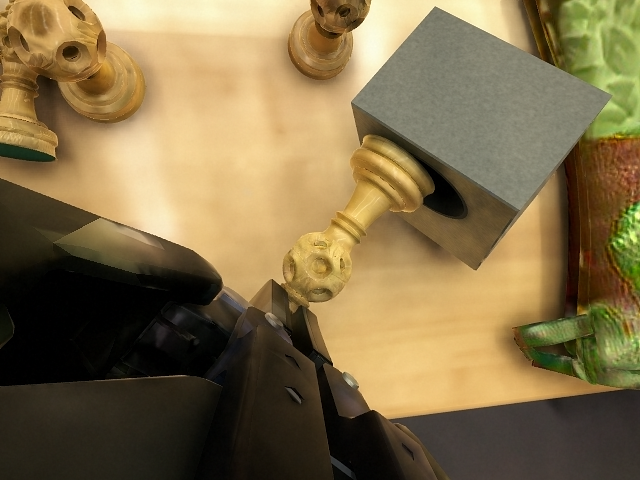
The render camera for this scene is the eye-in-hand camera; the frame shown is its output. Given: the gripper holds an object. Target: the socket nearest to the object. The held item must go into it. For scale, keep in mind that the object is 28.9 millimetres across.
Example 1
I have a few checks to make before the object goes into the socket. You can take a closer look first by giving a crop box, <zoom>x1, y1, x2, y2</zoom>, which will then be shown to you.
<zoom>220, 10, 550, 340</zoom>
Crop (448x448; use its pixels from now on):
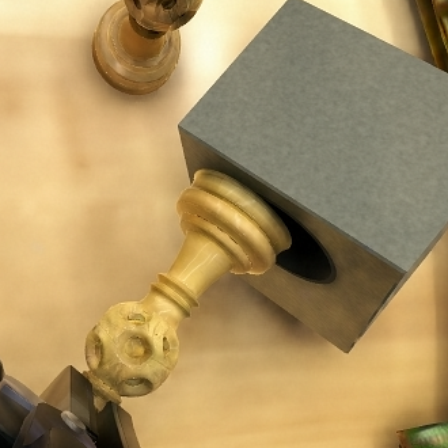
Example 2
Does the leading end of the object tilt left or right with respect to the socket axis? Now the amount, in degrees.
Left, 1 degree
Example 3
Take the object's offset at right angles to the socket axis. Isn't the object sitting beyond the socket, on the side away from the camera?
No
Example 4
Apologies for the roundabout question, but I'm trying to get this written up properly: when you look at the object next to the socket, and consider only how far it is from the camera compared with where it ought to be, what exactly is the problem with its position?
It's too close to the camera
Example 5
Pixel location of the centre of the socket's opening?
[274, 236]
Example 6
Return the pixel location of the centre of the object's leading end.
[241, 211]
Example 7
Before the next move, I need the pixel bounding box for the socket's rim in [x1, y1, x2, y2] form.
[221, 189, 331, 280]
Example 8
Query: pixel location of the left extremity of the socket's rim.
[222, 194]
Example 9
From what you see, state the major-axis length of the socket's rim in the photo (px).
135 px
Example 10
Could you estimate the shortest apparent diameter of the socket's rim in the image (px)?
45 px
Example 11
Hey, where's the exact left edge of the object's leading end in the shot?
[194, 174]
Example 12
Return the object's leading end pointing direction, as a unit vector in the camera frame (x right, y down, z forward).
[0.63, -0.77, 0.10]
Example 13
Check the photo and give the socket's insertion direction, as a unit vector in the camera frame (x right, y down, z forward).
[0.65, -0.76, 0.08]
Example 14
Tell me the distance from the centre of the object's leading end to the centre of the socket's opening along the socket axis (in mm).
0.9 mm
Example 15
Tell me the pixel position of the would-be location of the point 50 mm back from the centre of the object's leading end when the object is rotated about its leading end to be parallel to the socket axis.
[106, 369]
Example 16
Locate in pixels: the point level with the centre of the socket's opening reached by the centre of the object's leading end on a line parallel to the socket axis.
[243, 208]
